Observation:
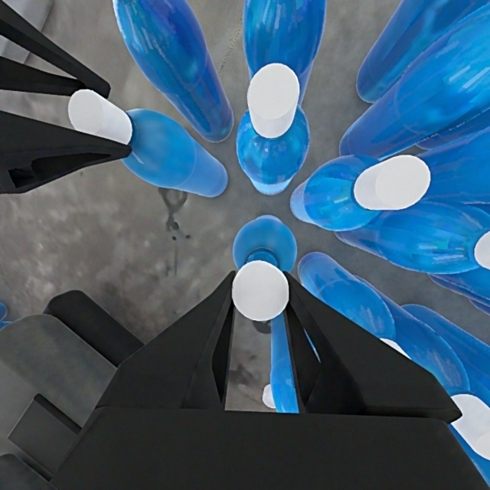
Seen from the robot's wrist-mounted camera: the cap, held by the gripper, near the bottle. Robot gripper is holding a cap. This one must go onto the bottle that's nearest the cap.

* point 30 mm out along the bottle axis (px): [257, 294]
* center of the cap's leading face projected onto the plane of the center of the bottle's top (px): [259, 275]
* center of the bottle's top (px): [260, 275]
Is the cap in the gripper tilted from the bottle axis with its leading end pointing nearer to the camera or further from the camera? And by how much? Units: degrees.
14° further
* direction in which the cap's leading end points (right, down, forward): [0.03, 0.04, 1.00]
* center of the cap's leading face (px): [258, 283]
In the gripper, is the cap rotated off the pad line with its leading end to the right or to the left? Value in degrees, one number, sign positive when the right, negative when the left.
-1
